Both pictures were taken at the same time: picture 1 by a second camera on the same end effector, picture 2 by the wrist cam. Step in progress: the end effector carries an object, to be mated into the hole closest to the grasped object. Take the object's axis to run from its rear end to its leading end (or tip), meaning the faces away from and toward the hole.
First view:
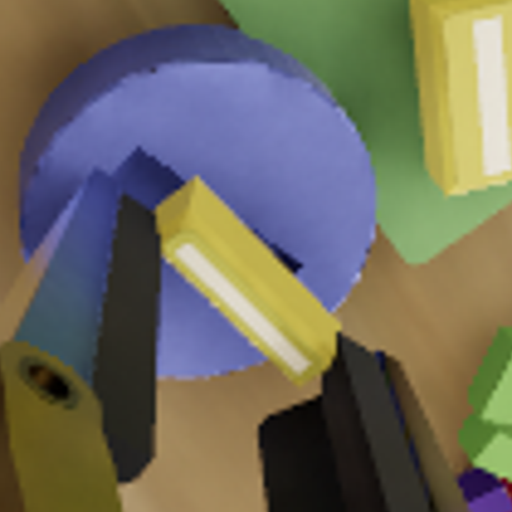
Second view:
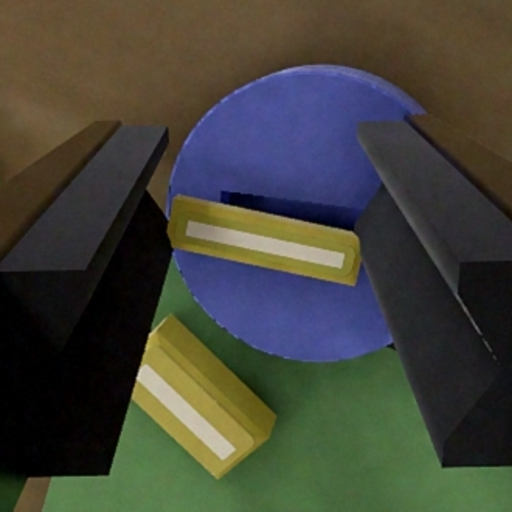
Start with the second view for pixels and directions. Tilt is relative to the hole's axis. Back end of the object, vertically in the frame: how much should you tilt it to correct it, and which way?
9°, down

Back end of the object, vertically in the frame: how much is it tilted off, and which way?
9°, up

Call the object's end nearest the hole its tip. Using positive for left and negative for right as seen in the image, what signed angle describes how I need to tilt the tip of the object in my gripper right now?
-12°

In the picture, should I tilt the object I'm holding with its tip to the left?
No

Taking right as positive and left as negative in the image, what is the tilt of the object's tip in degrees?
-12°

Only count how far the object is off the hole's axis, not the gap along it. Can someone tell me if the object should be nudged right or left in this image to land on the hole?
It should be nudged right.

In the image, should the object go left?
No

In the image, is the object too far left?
Yes

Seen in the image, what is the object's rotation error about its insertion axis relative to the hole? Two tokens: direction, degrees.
clockwise 6

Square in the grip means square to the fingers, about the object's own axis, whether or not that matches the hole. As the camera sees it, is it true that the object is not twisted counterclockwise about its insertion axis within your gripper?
Yes

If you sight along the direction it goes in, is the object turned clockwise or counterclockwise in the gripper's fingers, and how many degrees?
Clockwise, 13 degrees
